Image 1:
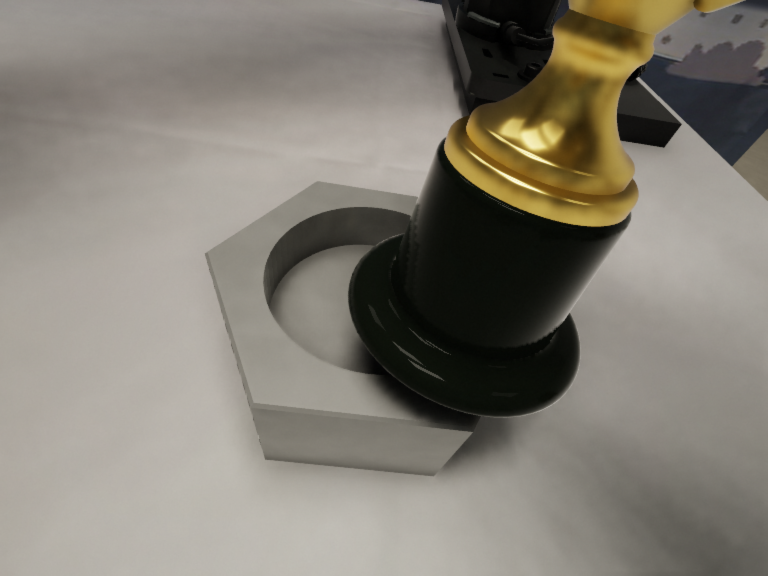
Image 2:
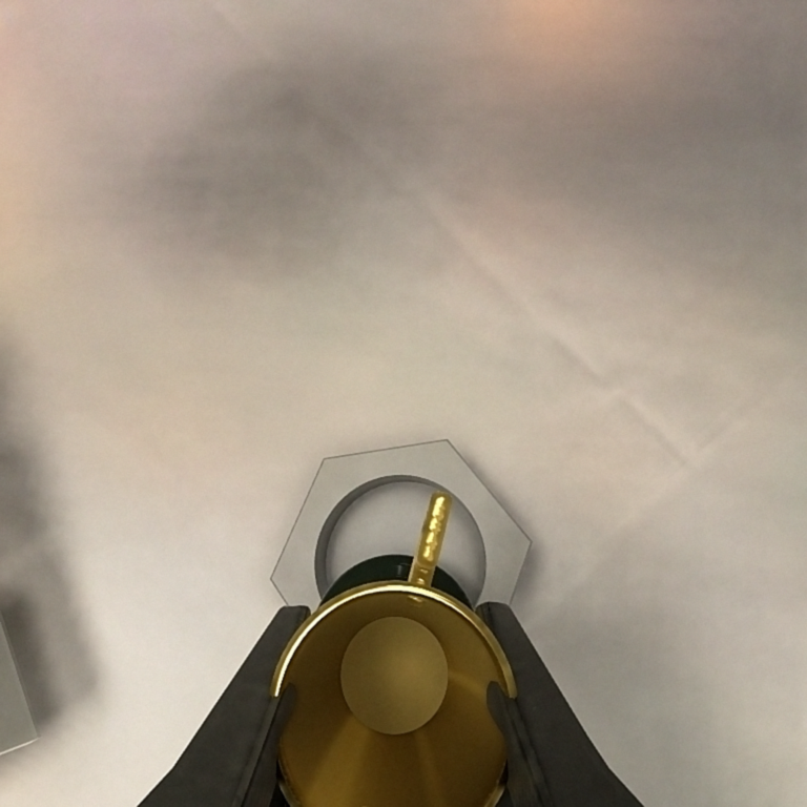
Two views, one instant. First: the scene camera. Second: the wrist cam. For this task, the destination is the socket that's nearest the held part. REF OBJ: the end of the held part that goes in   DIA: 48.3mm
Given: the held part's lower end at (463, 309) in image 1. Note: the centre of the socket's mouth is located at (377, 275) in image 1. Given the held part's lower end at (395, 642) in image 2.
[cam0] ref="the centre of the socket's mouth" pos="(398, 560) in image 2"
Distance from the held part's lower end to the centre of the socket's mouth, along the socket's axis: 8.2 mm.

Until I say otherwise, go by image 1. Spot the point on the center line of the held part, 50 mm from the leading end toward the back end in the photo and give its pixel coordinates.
(607, 28)
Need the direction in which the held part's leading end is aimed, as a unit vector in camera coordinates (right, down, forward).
[-0.21, 0.71, 0.67]
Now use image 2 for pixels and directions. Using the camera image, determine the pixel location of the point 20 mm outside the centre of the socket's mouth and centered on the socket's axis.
(390, 559)
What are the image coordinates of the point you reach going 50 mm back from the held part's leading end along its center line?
(394, 665)
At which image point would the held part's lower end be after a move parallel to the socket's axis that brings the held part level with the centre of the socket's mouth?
(398, 639)
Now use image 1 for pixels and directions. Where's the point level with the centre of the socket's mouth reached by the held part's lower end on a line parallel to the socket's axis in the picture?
(452, 331)
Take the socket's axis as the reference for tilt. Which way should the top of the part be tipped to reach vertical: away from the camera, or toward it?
toward
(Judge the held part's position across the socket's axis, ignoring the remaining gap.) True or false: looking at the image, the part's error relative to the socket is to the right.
True
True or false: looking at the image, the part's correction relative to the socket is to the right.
False
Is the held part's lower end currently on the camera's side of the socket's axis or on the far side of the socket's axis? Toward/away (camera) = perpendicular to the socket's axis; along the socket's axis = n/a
Camera's side
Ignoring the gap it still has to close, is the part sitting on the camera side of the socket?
Yes
